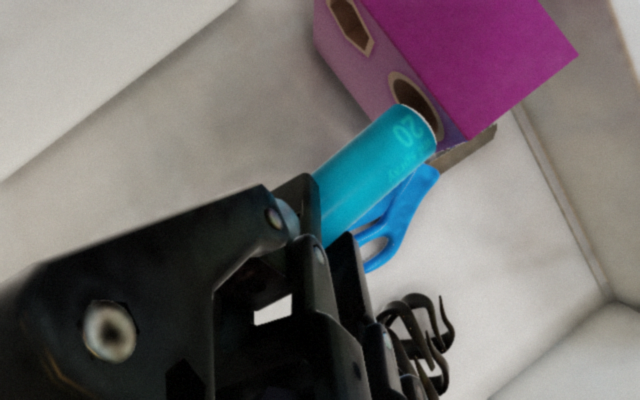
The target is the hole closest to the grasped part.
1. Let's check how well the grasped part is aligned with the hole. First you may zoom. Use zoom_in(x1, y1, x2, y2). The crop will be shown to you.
zoom_in(300, 30, 520, 250)
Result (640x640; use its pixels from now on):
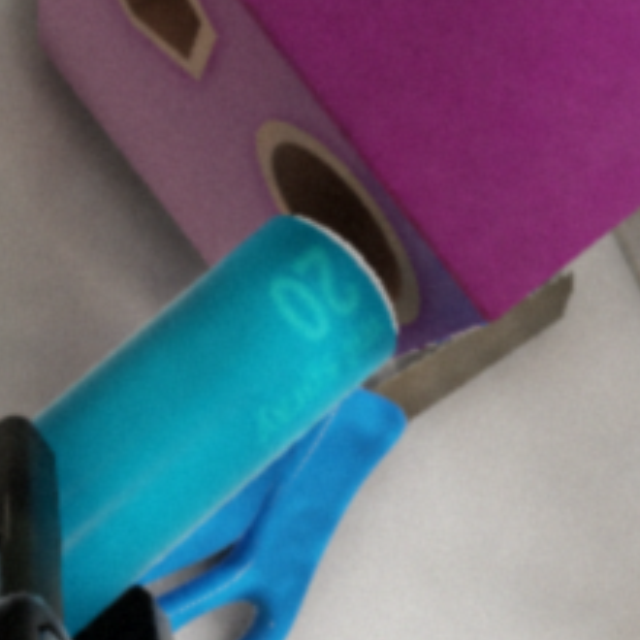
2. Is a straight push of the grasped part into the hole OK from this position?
Not yet. Swing the grasped part's rear end 2.5 deg toward the top of the picture and 6.6 deg to the far side, pivoting on its leading end. Shift the grasped part 5.9 mm toward the top of the picture. Then push it straight in.
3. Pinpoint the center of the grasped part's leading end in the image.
x=338, y=280
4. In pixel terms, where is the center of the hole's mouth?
x=335, y=225
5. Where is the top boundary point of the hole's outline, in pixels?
x=274, y=146
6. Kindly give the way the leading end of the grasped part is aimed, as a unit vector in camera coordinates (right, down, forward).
[0.75, -0.64, 0.13]
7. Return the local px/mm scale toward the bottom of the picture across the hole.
7.9
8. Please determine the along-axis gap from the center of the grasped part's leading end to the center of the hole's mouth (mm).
3.8
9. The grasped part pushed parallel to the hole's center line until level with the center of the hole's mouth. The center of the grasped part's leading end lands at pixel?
x=362, y=262
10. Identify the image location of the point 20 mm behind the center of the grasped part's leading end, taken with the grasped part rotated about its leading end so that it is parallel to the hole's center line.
x=215, y=376
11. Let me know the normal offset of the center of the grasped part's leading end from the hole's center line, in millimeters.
5.9
